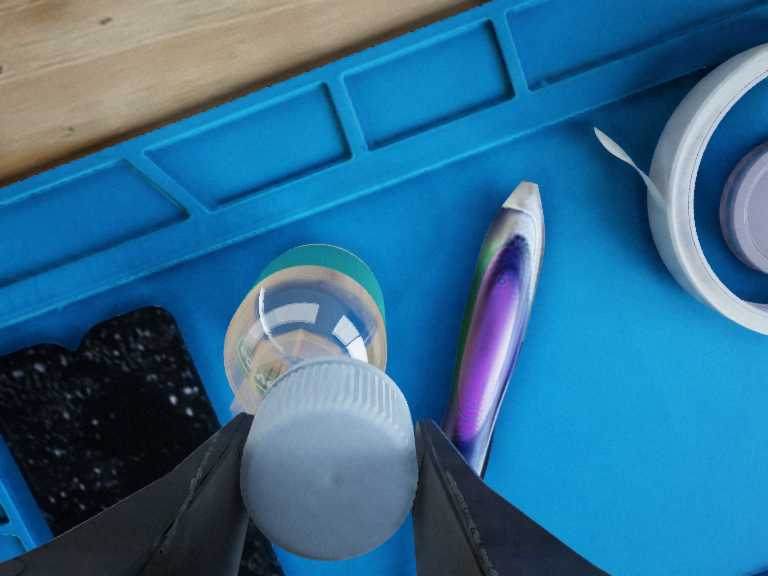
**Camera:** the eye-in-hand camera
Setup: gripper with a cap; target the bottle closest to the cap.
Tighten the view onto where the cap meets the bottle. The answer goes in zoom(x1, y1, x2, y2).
zoom(120, 230, 460, 570)
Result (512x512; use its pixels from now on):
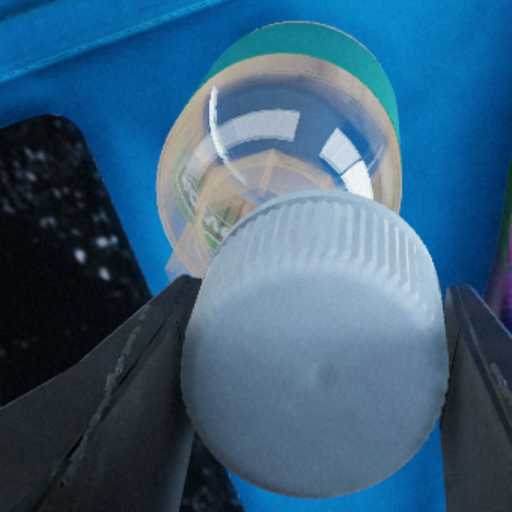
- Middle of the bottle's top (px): (256, 274)
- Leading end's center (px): (322, 301)
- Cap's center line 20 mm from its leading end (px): (314, 370)
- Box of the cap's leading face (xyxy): [203, 188, 440, 408]
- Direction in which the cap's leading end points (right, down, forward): [-0.02, -0.22, 0.98]
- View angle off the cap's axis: 24 degrees
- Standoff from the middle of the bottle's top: 13 mm
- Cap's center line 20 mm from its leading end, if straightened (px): (314, 370)
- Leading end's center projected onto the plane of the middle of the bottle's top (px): (326, 265)
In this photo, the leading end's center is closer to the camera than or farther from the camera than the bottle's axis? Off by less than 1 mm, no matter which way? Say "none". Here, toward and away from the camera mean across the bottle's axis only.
Closer
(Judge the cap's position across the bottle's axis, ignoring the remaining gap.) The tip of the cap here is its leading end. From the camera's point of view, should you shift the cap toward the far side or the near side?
The far side
